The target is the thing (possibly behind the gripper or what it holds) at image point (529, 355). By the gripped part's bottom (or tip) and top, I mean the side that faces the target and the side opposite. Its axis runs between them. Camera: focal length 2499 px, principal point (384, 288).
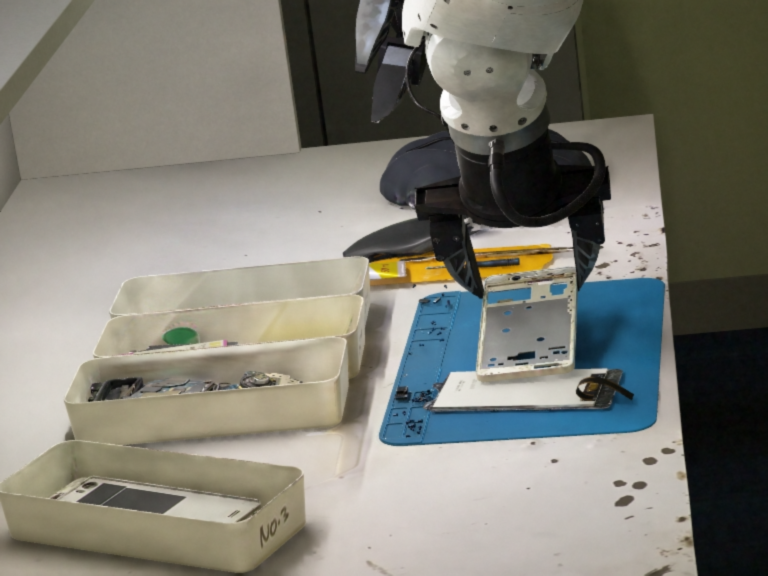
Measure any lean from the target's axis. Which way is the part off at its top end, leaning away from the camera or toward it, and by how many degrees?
Toward the camera, 10°
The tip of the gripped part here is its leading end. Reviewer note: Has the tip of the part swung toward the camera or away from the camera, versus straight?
The tip has swung 10° away from the camera.
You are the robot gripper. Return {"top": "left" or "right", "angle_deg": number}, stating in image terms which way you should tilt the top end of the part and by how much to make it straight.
{"top": "right", "angle_deg": 3}
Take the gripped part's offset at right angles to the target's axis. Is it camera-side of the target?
No.
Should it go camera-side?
Yes.
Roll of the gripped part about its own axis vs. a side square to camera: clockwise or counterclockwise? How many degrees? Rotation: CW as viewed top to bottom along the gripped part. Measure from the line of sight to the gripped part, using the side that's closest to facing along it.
7 degrees clockwise
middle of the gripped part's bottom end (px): (529, 325)
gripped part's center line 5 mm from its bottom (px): (528, 320)
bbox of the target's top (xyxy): [374, 276, 665, 446]
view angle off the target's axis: 68 degrees
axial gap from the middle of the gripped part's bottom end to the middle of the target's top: 21 mm
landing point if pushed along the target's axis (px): (531, 350)
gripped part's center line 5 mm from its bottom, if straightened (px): (528, 319)
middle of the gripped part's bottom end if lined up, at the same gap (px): (526, 330)
